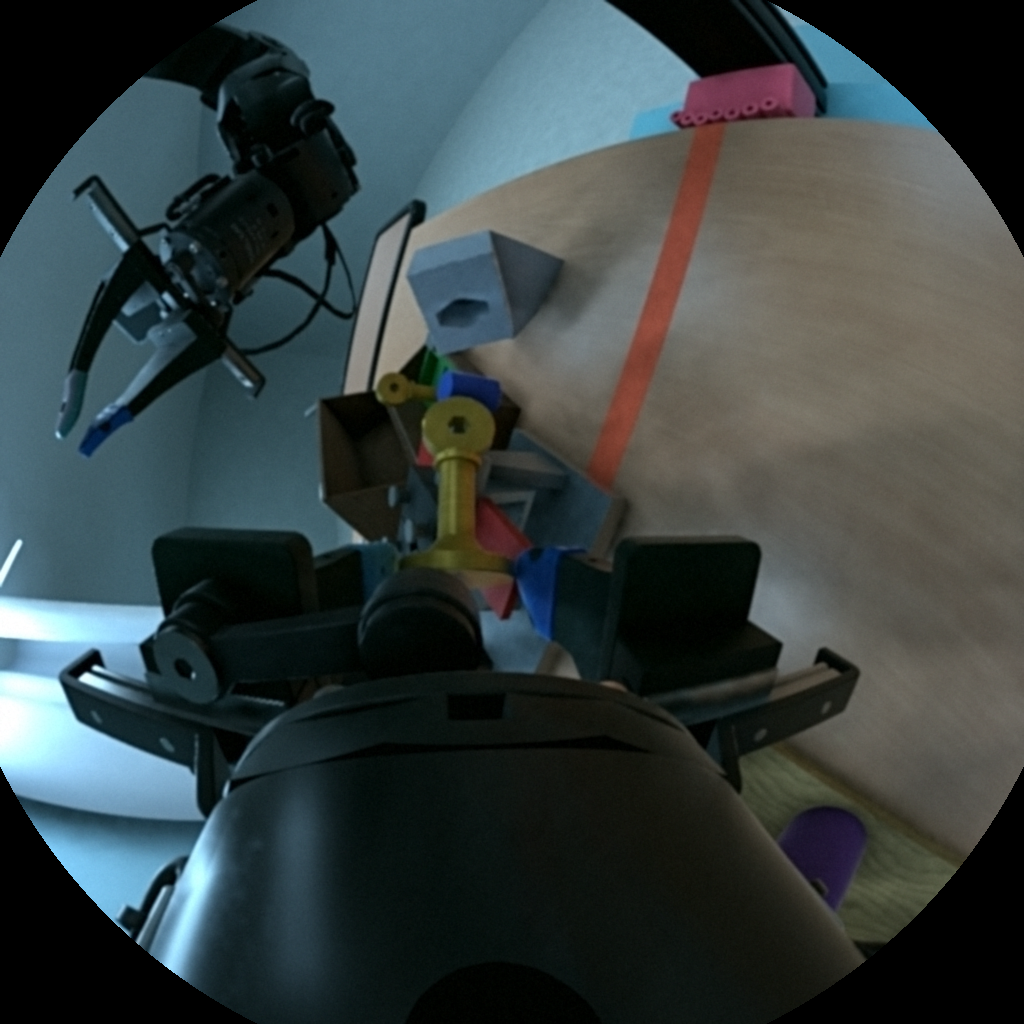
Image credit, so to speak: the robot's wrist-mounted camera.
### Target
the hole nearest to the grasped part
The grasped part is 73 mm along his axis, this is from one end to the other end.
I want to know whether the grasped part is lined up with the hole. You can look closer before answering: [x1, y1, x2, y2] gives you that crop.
[260, 210, 710, 660]
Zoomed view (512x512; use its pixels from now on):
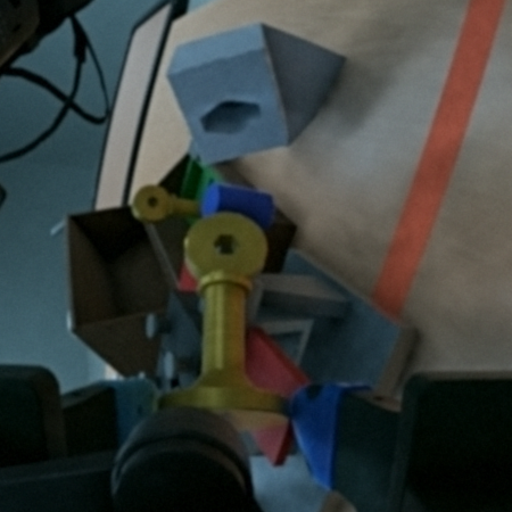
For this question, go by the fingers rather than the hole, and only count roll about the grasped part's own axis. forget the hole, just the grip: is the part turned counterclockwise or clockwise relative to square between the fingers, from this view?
clockwise
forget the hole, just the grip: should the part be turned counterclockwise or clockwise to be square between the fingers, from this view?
counterclockwise
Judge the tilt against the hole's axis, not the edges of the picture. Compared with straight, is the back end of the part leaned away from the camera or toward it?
Away from the camera
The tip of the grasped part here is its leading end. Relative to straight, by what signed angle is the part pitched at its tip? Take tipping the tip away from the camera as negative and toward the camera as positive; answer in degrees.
+13°
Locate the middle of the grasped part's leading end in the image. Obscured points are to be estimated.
(226, 217)
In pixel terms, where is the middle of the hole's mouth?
(230, 117)
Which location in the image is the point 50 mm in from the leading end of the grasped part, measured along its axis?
(223, 349)
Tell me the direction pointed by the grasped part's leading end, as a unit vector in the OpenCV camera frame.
[-0.04, -0.94, 0.33]
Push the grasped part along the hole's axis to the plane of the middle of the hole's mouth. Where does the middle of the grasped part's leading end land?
(229, 117)
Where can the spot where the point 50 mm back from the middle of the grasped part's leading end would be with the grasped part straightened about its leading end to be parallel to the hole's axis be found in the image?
(225, 332)
